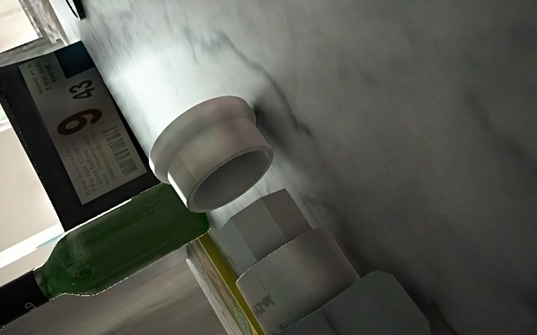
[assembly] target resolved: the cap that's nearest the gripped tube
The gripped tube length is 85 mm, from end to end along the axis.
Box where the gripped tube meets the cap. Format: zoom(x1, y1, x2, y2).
zoom(110, 85, 360, 335)
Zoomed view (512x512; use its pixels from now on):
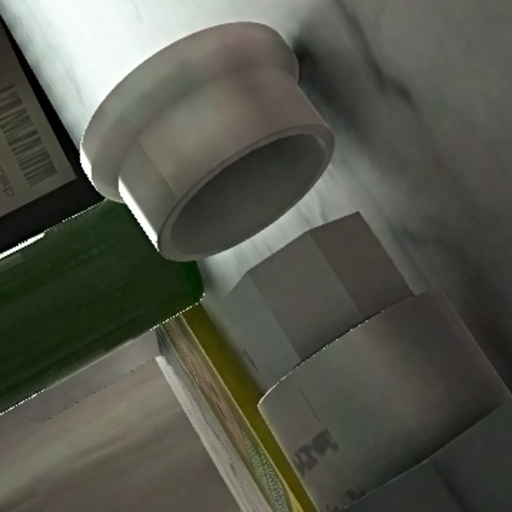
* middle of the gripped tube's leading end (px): (296, 262)
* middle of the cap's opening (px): (250, 196)
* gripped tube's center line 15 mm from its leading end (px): (354, 356)
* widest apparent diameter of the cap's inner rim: 184 px
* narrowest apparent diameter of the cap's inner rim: 69 px
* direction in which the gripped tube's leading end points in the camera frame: [-0.53, -0.80, 0.30]
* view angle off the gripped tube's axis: 76.2°
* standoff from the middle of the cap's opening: 10.6 mm
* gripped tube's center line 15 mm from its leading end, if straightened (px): (359, 351)
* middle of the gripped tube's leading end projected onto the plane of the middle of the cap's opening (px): (254, 203)
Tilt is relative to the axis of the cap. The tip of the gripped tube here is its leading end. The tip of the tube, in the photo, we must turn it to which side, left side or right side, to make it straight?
left
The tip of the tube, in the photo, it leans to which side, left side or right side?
right
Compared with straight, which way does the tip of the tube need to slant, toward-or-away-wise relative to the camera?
Away from the camera
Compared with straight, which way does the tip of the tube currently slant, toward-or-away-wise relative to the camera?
Toward the camera
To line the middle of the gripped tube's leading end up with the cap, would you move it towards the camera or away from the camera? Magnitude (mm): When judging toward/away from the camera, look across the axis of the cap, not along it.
towards, 3.0 mm
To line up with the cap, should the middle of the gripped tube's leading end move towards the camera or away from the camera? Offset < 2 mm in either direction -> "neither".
towards
